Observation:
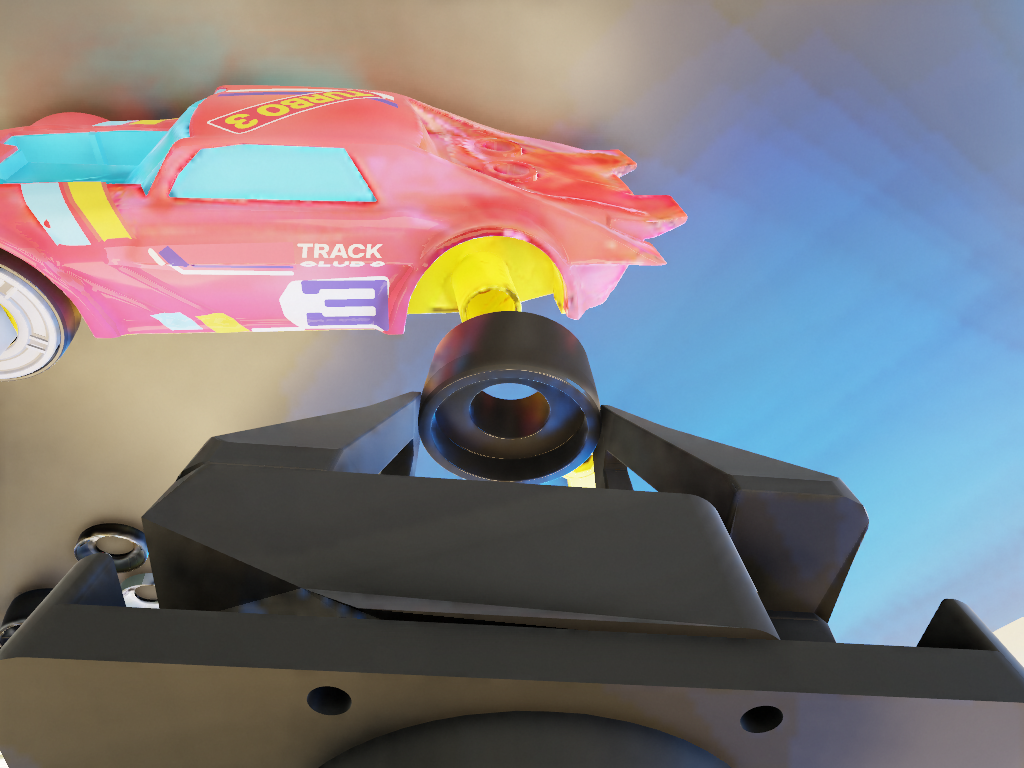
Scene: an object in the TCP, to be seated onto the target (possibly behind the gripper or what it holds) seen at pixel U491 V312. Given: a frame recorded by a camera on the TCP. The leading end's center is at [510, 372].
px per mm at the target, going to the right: 3.1
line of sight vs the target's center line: 33 degrees
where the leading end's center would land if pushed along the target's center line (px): [491, 312]
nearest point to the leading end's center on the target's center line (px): [510, 372]
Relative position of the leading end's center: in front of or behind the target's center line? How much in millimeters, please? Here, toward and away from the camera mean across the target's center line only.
0.0 mm
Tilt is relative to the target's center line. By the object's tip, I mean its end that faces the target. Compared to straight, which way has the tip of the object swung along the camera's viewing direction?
Toward the camera
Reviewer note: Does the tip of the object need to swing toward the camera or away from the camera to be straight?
The tip needs to swing 3° away from the camera.
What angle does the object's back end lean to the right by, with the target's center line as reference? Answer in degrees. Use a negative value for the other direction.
-13
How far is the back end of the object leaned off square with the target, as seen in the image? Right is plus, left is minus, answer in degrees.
-13°
